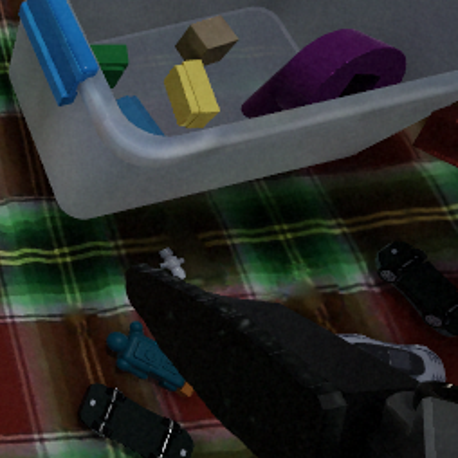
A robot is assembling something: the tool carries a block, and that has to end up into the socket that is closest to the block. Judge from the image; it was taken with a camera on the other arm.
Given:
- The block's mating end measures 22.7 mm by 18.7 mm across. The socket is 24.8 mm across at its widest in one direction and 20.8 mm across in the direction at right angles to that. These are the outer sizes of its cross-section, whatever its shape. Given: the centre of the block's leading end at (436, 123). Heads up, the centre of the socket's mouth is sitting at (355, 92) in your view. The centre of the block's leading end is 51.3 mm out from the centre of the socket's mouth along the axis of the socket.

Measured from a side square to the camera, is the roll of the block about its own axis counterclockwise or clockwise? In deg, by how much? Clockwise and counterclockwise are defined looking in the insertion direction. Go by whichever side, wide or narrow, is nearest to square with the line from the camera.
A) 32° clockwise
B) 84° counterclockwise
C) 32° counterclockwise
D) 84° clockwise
C
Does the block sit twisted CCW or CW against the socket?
It sits twisted 17° CCW.
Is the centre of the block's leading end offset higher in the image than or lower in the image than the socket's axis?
Higher
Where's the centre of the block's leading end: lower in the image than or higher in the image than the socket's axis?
Higher
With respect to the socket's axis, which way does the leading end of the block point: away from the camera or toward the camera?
Toward
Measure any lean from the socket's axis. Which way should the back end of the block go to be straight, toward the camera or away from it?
Toward the camera, by 6°.
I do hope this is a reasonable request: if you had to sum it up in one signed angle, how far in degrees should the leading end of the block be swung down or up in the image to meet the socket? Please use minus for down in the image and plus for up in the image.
+5°
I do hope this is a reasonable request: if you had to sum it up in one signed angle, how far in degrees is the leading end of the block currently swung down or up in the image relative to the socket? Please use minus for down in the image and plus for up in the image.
-5°
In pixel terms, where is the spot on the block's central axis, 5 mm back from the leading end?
(445, 128)
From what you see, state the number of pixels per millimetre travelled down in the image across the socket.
2.0
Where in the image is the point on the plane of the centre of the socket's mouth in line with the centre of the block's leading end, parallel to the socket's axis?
(359, 81)
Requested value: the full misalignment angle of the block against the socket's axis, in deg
8
